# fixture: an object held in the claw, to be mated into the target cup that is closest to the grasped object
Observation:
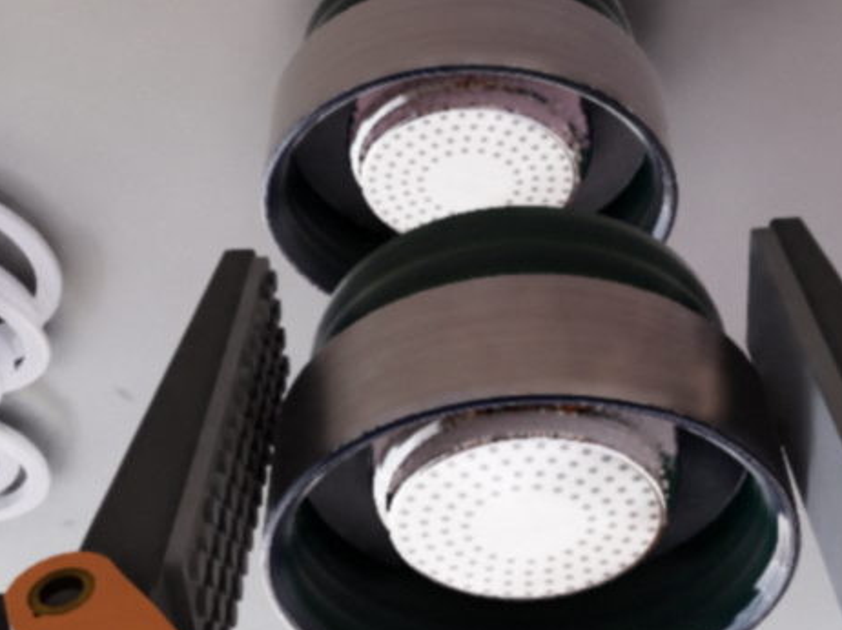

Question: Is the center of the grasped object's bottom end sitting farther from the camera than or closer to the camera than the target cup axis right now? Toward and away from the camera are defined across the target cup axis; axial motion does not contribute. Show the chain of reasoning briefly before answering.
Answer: Leading end at (517, 352), target cup at (470, 215)
Gap along the axis ≈ 28.0 mm
Pushed straight in, it lands at (511, 207)
Its miss has a component of 6.2 px closer to the camera
Scale that way ≈ 3.89 px/mm
Offset = 6.2 / 3.89 = 1.6 mm
Answer: Closer
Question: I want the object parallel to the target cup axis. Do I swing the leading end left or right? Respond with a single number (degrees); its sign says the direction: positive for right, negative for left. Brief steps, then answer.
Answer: Leading end at (517, 352)
30 mm back along its center line: (528, 524)
If it were straight, that would be at (525, 542)
The difference has a component of 3.2 px right
At about 7.57 px/mm, that's 3.2 / 7.57 = 0.4 mm
Its back end leans asin(0.4 / 30) = 1° that way, so its leading end points left
Answer: 1
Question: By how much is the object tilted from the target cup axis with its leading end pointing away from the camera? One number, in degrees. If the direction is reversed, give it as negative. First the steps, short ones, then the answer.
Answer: If it were straight, the object would be seen about 57° from end-on
It's seen about 48° from end-on
Its back end leans 57 - 48 = 9° closer to the camera, so its leading end points farther from the camera
Answer: 9
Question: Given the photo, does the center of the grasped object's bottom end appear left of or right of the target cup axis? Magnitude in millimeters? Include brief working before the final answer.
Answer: Leading end at (517, 352), target cup at (470, 215)
Gap along the axis ≈ 28.0 mm
Pushed straight in, it lands at (511, 207)
Its miss has a component of 41.5 px right
Scale that way ≈ 6.12 px/mm
Offset = 41.5 / 6.12 = 6.8 mm
Answer: 6.8 mm right
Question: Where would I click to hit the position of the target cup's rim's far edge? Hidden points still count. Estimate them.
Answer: (475, 327)
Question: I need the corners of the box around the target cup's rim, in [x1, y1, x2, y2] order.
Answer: [271, 74, 667, 325]
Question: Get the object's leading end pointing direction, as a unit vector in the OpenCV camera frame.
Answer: [-0.03, -0.64, 0.77]
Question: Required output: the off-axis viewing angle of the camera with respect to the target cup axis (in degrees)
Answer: 51
